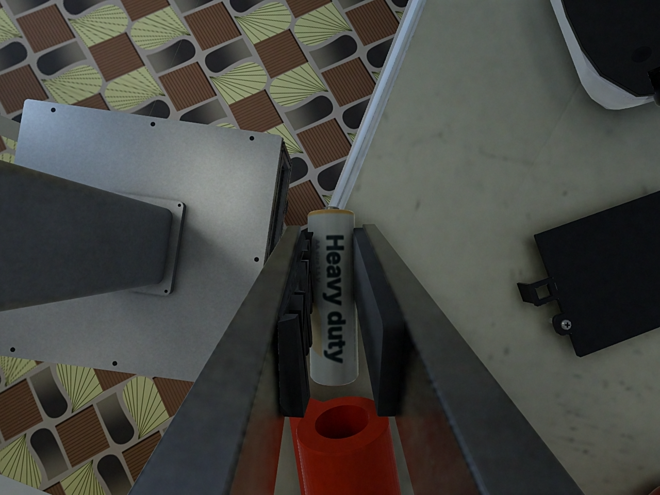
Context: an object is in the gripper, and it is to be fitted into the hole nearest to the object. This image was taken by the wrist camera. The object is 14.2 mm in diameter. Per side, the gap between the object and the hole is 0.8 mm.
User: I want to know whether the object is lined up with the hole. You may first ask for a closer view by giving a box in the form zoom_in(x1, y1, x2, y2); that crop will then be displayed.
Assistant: zoom_in(180, 140, 520, 480)
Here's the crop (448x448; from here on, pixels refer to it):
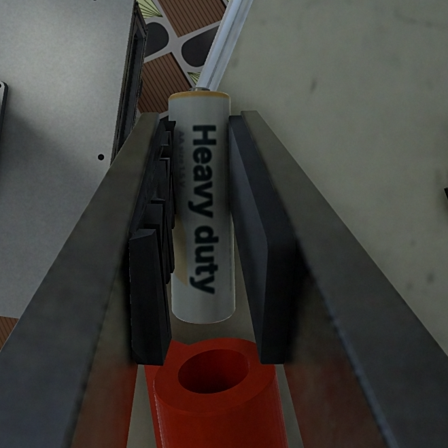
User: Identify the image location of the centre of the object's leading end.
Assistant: (203, 312)
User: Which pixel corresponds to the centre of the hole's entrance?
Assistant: (213, 369)
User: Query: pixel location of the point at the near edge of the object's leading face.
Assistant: (205, 326)
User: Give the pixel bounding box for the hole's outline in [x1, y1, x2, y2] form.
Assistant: [177, 349, 249, 393]
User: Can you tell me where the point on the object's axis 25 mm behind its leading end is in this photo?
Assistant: (201, 199)
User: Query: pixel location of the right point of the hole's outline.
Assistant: (249, 362)
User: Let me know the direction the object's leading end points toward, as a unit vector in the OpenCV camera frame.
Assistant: [0.02, 1.00, -0.05]
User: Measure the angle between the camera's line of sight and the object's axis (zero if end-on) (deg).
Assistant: 68
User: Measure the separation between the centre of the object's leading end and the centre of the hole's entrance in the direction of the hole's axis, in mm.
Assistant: 11.3
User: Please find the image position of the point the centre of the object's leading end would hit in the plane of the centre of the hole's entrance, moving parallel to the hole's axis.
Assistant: (211, 362)
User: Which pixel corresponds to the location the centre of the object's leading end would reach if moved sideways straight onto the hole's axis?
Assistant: (205, 317)
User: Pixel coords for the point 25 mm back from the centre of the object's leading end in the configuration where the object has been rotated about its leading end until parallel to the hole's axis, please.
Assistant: (185, 201)
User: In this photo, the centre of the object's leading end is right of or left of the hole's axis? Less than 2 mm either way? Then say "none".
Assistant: none
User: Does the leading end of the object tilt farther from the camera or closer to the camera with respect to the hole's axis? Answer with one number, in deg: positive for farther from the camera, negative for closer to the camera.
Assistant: -1
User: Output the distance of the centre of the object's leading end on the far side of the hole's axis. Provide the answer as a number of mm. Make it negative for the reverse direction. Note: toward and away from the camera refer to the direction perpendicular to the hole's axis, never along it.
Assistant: 2.7
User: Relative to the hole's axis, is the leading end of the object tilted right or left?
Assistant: left
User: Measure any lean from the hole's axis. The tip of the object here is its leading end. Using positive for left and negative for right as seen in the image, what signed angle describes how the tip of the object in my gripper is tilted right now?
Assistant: 8°
